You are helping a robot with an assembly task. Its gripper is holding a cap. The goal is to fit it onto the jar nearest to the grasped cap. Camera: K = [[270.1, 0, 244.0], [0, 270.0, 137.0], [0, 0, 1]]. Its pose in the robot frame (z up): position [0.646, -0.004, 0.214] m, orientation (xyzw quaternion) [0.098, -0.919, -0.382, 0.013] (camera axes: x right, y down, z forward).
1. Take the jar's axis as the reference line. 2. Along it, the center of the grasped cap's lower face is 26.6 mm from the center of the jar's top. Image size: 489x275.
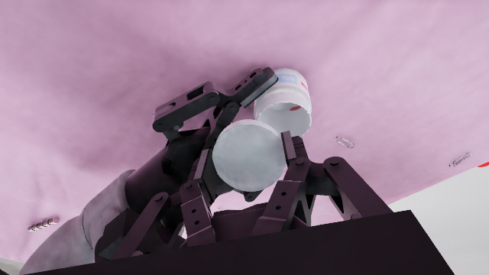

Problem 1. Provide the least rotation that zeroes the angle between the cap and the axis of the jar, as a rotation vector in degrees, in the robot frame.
[-23, -7, 0]
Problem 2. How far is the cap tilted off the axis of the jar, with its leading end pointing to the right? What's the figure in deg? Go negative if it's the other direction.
1
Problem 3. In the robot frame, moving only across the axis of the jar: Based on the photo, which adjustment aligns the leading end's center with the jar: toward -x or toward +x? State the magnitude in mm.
-x, 24.4 mm
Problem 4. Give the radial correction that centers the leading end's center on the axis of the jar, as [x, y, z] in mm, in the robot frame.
[-24.4, -12.2, 0.0]
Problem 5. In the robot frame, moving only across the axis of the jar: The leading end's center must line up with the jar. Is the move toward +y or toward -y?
-y
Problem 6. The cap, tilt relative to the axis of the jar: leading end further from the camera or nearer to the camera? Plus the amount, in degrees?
further, 24°
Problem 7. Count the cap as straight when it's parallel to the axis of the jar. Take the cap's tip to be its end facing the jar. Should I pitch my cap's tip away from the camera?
No.
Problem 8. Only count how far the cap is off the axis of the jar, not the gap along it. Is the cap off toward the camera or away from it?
away
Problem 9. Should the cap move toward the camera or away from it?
toward
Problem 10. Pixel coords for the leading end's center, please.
(249, 152)
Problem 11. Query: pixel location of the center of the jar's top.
(283, 123)
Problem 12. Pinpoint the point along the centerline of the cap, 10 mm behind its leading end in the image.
(248, 157)
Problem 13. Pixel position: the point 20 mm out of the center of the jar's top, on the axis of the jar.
(284, 141)
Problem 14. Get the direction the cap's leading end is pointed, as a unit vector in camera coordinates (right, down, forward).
[0.09, -0.35, 0.93]
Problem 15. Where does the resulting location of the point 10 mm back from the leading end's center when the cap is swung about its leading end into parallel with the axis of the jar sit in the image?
(249, 162)
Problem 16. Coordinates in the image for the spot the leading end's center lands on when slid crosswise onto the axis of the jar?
(284, 147)
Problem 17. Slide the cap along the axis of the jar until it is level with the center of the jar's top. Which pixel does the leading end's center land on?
(250, 129)
